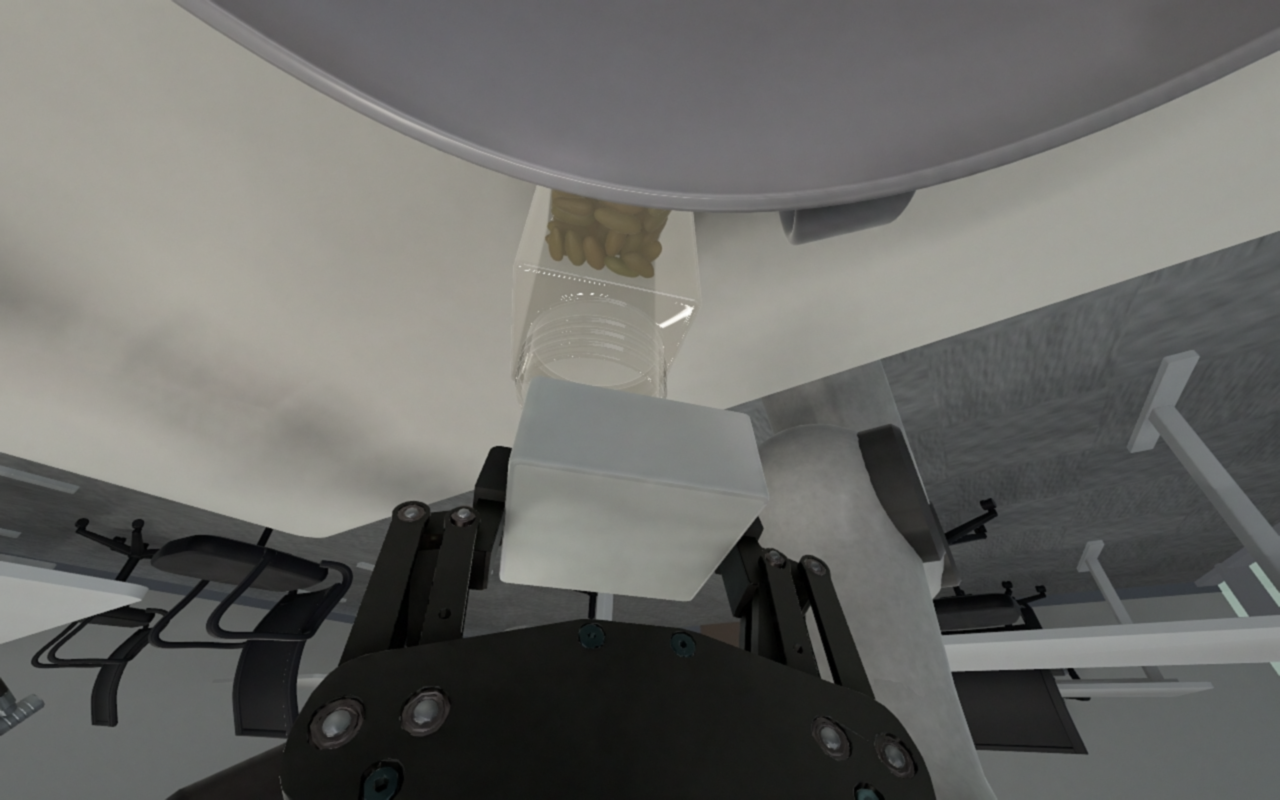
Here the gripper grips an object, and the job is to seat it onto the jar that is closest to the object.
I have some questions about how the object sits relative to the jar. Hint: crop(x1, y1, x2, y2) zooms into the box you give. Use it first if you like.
crop(340, 220, 780, 660)
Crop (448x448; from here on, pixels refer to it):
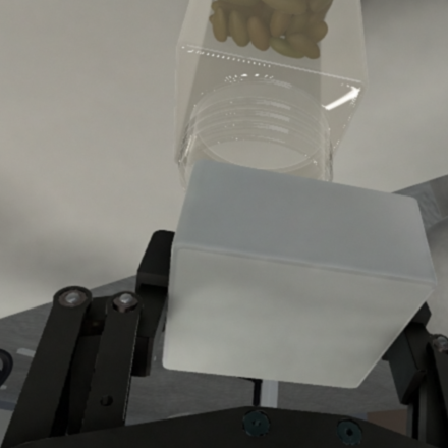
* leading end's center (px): (286, 248)
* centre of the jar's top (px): (255, 186)
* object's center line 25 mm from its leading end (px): (284, 328)
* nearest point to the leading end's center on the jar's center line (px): (249, 241)
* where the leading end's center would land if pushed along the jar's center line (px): (289, 194)
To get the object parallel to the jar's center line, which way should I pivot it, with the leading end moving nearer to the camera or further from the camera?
nearer
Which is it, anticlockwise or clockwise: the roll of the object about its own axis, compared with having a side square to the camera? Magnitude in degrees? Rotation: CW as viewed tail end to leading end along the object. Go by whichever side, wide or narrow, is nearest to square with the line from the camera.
clockwise, 11°
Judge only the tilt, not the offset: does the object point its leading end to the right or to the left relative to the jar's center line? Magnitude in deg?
0°
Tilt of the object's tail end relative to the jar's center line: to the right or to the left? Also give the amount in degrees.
0°
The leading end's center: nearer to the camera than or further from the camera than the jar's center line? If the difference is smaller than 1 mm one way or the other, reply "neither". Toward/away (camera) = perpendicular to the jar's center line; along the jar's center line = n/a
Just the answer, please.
further
